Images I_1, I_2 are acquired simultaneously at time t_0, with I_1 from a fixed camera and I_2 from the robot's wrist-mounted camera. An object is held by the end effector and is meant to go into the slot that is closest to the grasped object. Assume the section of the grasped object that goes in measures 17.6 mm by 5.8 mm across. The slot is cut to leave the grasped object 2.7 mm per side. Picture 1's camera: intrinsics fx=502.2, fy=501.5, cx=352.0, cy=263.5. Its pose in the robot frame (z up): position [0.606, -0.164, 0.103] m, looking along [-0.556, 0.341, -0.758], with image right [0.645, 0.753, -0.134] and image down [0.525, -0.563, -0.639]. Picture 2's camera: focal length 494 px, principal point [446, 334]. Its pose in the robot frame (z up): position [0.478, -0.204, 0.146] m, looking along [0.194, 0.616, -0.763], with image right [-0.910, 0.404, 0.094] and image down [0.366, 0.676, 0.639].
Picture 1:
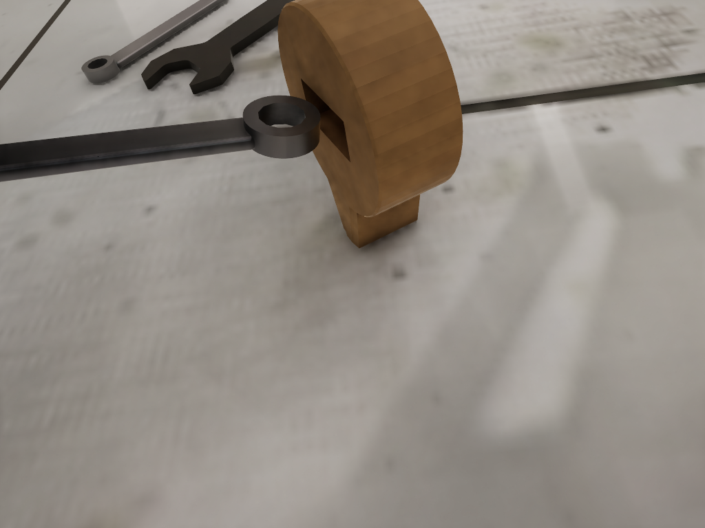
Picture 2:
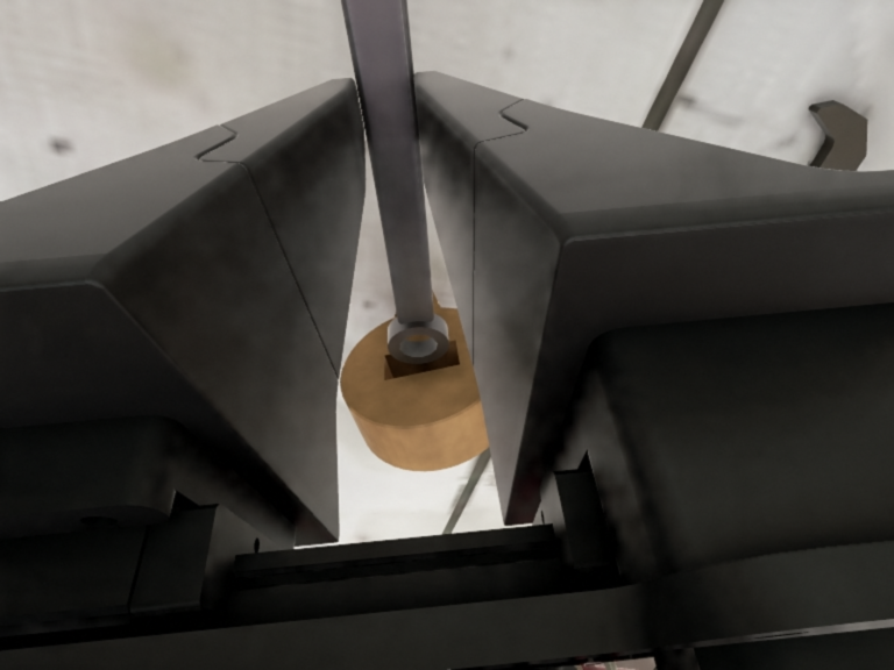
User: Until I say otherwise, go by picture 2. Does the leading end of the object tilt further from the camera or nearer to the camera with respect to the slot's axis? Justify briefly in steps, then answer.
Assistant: If it were straight, the object would be seen about 48° from end-on
It's seen about 35° from end-on
Its tail end leans 48 - 35 = 13° nearer to the camera, so its leading end points further from the camera
=> further
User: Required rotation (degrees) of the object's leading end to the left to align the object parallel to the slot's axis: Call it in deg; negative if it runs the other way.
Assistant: -5
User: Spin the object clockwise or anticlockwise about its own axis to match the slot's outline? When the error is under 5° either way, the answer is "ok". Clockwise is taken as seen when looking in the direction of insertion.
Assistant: ok
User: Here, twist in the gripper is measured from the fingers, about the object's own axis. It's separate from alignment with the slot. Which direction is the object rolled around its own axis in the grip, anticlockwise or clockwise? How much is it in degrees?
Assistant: clockwise, 1°
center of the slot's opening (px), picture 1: [325, 119]
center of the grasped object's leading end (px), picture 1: [318, 121]
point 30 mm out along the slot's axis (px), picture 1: [207, 169]
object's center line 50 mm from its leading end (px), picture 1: [90, 150]
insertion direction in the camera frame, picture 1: [0.88, -0.43, 0.21]
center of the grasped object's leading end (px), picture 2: [420, 355]
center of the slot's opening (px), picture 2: [420, 359]
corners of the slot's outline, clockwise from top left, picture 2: [384, 355], [455, 340], [459, 364], [384, 380]
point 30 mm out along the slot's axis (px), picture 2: [395, 280]
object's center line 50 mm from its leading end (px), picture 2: [401, 228]
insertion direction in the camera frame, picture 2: [0.20, 0.74, 0.64]
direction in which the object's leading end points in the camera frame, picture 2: [0.04, 0.61, 0.79]
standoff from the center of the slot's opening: 1.7 mm
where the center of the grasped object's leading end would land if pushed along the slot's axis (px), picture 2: [421, 359]
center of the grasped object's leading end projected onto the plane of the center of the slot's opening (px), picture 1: [324, 118]
